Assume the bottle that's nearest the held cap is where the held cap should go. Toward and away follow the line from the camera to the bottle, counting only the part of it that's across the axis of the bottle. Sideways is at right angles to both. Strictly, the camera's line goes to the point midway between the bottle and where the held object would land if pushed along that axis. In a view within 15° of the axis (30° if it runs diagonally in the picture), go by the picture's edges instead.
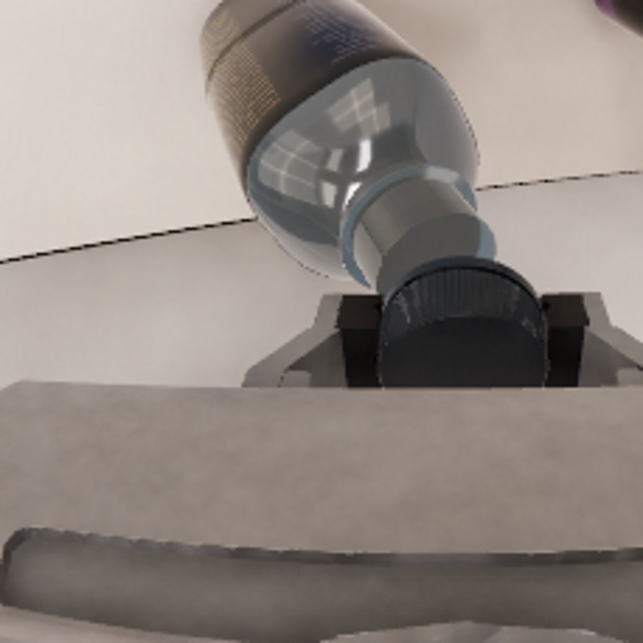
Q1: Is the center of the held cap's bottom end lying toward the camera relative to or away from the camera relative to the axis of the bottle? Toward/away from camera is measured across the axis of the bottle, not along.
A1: Away

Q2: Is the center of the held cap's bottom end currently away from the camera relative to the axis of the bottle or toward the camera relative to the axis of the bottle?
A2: Away

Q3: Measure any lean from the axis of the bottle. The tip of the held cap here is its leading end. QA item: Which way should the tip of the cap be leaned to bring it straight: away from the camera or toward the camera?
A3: The tip should be leaned 16° toward the camera.

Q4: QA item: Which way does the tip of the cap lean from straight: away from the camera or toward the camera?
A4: The tip leans 16° away from the camera.

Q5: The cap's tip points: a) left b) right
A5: b

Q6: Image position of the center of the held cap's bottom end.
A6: (462, 321)

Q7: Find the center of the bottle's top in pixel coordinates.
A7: (438, 269)

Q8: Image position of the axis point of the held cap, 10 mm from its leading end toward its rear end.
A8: (462, 350)

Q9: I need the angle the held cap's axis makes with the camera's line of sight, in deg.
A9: 41

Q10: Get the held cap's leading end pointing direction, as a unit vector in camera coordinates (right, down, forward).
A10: [0.00, -0.63, 0.77]

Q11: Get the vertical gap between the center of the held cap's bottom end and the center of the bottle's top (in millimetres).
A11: 12

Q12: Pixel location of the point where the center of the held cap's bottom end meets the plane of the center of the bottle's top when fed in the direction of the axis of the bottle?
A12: (440, 290)
